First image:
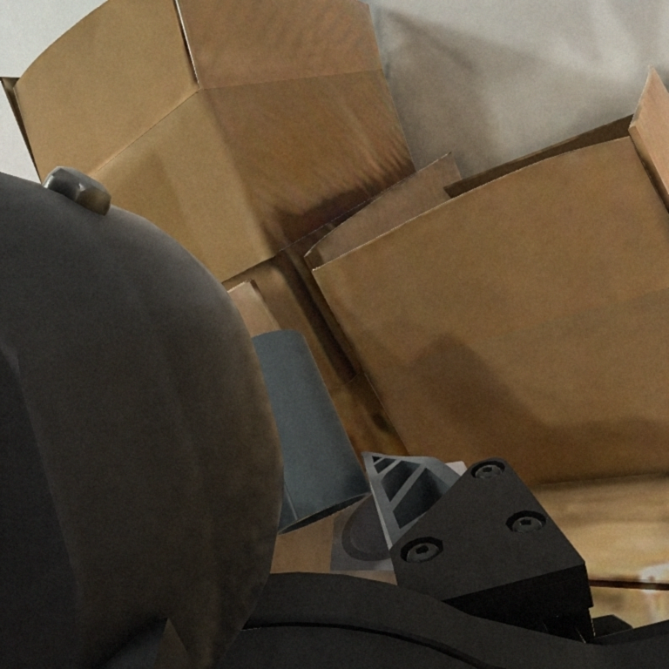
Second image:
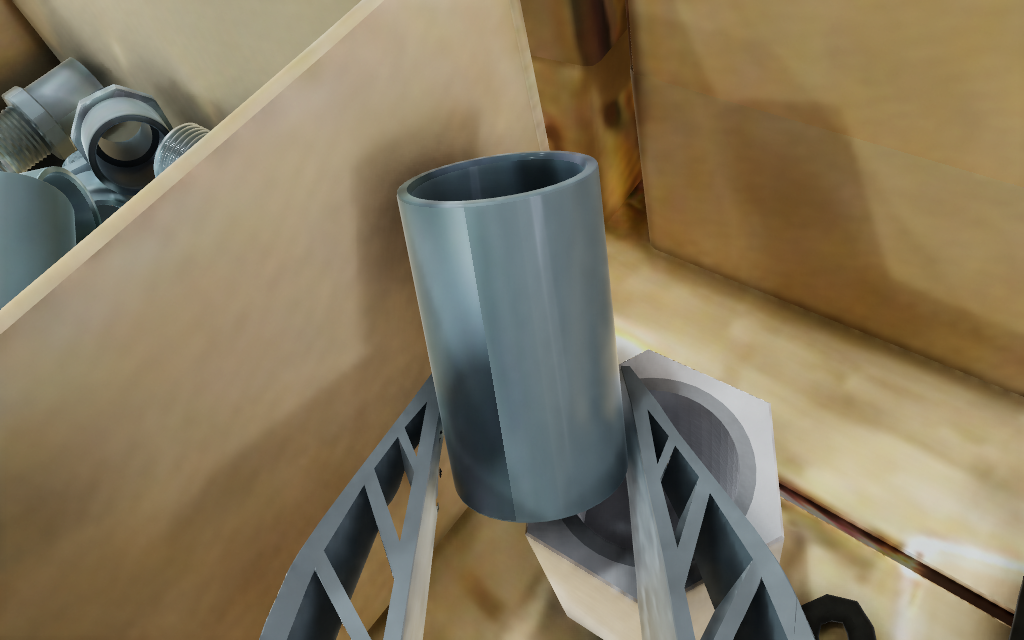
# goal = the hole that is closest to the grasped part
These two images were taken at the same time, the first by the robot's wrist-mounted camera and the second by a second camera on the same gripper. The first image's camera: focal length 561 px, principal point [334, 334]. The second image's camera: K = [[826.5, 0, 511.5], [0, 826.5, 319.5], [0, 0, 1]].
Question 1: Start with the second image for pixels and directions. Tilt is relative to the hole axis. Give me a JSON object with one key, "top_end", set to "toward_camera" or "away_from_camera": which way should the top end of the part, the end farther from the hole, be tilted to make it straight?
{"top_end": "toward_camera"}
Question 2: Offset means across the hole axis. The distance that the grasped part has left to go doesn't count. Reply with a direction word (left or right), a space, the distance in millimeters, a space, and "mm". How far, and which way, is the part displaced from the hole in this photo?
left 17.5 mm
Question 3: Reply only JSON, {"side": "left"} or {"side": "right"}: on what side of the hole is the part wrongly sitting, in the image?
{"side": "left"}
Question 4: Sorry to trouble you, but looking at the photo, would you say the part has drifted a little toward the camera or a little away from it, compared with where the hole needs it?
toward
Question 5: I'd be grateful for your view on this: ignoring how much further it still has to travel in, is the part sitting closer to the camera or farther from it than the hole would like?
closer
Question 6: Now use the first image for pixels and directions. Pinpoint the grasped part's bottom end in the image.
[323, 514]
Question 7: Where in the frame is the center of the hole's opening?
[399, 512]
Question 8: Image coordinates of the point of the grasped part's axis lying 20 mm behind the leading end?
[295, 443]
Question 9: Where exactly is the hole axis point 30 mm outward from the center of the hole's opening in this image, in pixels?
[347, 420]
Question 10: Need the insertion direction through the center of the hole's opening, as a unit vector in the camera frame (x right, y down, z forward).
[0.47, 0.86, 0.19]
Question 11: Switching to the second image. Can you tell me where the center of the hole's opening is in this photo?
[649, 466]
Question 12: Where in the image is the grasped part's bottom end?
[540, 469]
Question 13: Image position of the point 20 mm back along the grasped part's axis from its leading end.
[524, 357]
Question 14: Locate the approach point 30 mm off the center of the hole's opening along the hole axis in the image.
[636, 378]
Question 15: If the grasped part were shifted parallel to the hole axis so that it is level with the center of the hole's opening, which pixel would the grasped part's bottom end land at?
[552, 497]
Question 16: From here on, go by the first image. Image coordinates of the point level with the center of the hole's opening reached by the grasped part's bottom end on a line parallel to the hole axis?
[344, 549]
